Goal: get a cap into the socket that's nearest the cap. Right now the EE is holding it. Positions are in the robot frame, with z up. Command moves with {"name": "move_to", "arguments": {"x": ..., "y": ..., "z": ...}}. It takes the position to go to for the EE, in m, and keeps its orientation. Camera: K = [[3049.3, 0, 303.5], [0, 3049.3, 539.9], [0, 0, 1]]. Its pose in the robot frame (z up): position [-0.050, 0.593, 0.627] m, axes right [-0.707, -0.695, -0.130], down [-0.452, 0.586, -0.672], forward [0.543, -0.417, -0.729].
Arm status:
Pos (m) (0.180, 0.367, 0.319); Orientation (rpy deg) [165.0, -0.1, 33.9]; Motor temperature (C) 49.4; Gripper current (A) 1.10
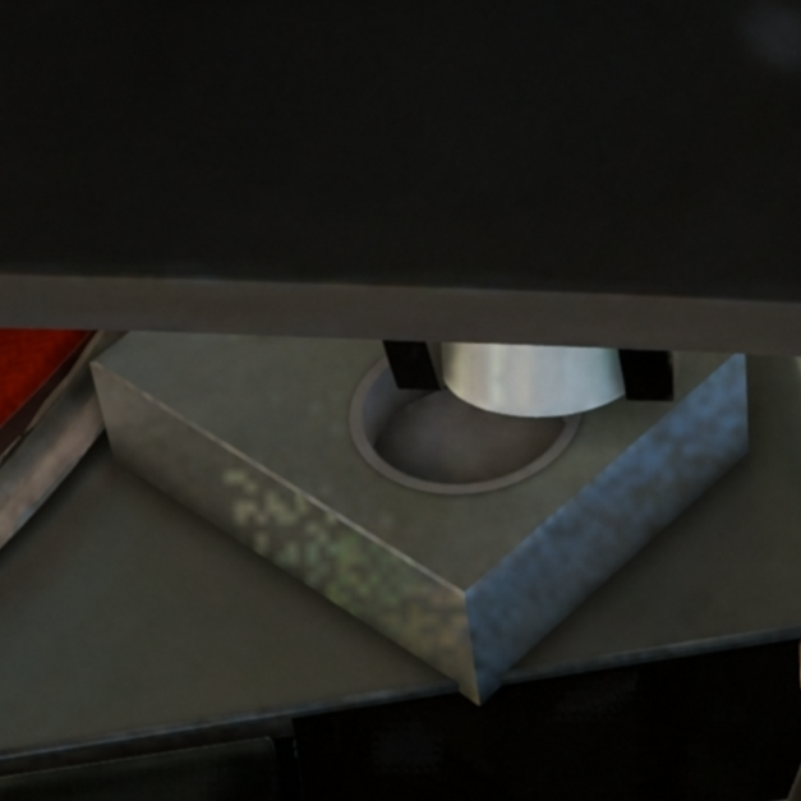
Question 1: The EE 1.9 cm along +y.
{"name": "move_to", "arguments": {"x": 0.180, "y": 0.386, "z": 0.319}}
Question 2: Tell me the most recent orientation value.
[165.0, -0.1, 33.9]
